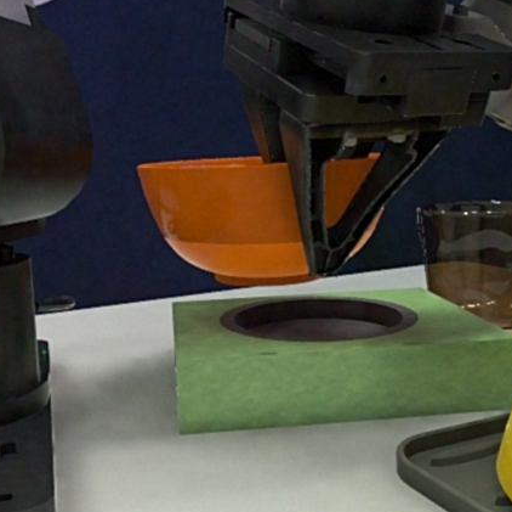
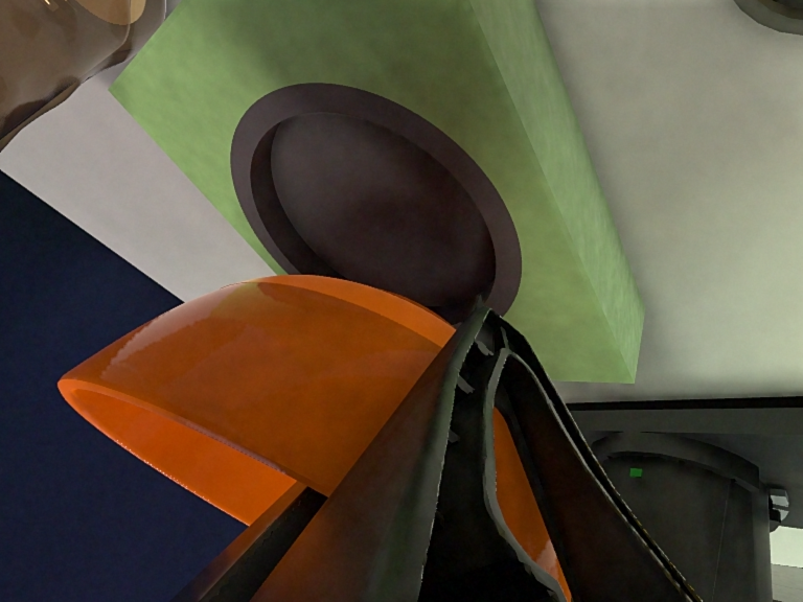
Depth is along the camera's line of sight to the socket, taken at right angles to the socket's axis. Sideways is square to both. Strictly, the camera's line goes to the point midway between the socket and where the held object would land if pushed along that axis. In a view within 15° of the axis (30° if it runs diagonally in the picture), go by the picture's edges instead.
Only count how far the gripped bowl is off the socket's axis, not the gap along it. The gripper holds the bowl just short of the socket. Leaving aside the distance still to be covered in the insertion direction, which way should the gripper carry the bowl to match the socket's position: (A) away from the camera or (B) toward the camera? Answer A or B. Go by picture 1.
A
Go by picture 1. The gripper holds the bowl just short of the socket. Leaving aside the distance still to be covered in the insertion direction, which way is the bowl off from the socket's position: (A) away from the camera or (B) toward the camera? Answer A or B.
B
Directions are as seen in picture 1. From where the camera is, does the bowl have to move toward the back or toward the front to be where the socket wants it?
back
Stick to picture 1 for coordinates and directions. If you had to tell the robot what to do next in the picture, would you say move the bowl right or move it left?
I'd say move it right.
